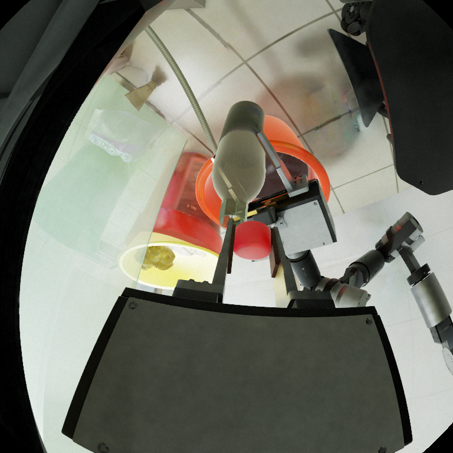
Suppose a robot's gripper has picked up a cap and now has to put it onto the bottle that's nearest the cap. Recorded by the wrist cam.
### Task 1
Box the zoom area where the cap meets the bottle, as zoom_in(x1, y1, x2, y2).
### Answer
zoom_in(190, 160, 310, 280)
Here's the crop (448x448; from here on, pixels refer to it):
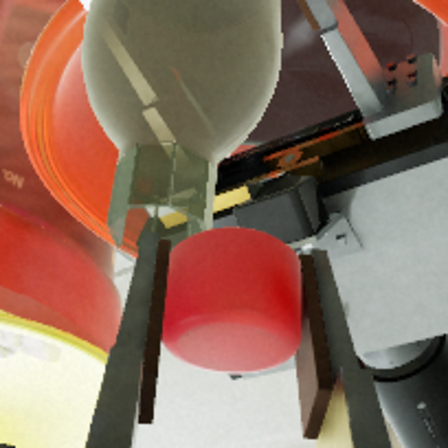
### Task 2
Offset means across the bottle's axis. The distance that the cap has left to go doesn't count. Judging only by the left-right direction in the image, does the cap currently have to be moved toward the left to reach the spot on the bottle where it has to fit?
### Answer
Yes
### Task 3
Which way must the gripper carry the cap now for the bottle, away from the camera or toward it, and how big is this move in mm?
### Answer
Away from the camera, 2.6 mm.
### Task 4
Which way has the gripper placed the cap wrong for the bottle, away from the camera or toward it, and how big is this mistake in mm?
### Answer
Toward the camera, 2.6 mm.
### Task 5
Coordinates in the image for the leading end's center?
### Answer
[234, 261]
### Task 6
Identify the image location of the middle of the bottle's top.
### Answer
[158, 234]
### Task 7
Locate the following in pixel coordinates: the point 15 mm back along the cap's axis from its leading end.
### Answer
[231, 316]
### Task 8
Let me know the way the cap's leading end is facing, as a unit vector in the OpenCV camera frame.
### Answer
[0.11, -0.83, 0.55]
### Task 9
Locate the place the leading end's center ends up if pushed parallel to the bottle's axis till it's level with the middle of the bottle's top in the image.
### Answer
[235, 234]
